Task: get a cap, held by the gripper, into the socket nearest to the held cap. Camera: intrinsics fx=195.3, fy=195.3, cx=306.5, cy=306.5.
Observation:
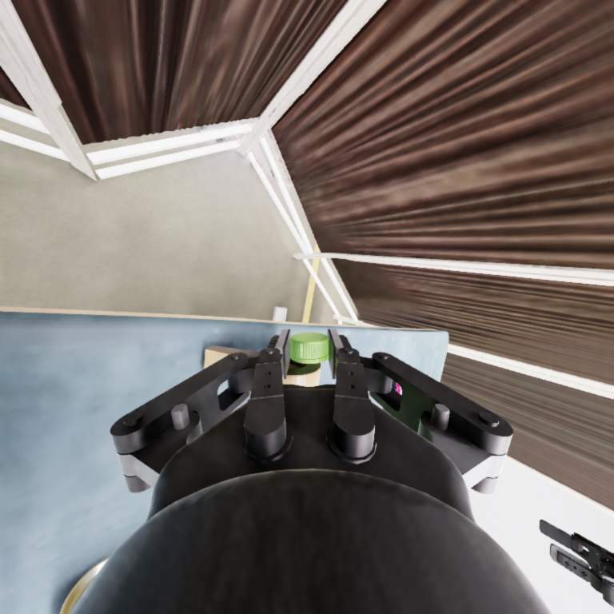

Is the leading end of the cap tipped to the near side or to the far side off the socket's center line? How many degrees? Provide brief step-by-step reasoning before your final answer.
If it were straight, the cap would be seen about 70° from end-on
It's seen about 70° from end-on
Its tail end leans 70 - 70 = 0°
=> 0°
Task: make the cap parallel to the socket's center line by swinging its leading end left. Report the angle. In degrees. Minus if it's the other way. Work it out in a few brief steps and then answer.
Leading end at (309, 356)
10 mm back along its center line: (309, 343)
If it were straight, that would be at (311, 343)
The difference has a component of 1.7 px left
At about 1.29 px/mm, that's 1.7 / 1.29 = 1.3 mm
Its tail end leans asin(1.3 / 10) = 7° that way, so its leading end points right
=> 7
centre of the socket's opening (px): (288, 360)
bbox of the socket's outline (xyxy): [268, 353, 308, 368]
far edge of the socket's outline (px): (290, 353)
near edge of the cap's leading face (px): (309, 363)
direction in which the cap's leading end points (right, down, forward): [0.01, 0.99, 0.11]
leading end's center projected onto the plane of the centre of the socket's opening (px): (308, 362)
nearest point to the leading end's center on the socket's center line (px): (289, 353)
